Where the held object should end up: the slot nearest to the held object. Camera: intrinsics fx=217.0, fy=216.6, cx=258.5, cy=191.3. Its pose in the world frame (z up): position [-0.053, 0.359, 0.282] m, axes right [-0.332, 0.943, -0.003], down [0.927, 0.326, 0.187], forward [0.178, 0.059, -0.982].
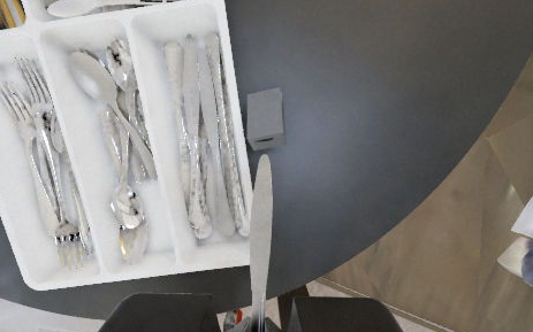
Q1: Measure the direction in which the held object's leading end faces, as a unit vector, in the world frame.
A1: [-0.81, -0.24, -0.54]
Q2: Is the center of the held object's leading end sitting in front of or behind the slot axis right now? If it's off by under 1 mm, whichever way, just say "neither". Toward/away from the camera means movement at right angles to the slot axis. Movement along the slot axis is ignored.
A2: In front
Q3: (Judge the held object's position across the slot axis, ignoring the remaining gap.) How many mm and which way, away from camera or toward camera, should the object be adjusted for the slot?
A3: 5.6 mm away from the camera.
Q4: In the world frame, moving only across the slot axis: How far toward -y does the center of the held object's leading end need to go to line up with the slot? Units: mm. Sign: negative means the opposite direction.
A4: -1.0
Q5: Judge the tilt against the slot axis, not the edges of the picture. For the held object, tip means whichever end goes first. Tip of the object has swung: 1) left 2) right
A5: 2
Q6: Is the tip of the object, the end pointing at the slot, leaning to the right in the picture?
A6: Yes
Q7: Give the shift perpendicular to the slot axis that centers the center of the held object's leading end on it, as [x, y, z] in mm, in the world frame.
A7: [2.8, 1.0, -4.7]
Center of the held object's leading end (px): (264, 154)
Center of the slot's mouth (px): (263, 140)
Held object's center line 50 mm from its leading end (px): (262, 207)
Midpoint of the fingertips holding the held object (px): (257, 322)
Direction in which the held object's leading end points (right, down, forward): [0.04, -0.93, 0.37]
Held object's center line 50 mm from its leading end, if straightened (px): (266, 207)
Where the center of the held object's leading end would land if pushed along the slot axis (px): (263, 136)
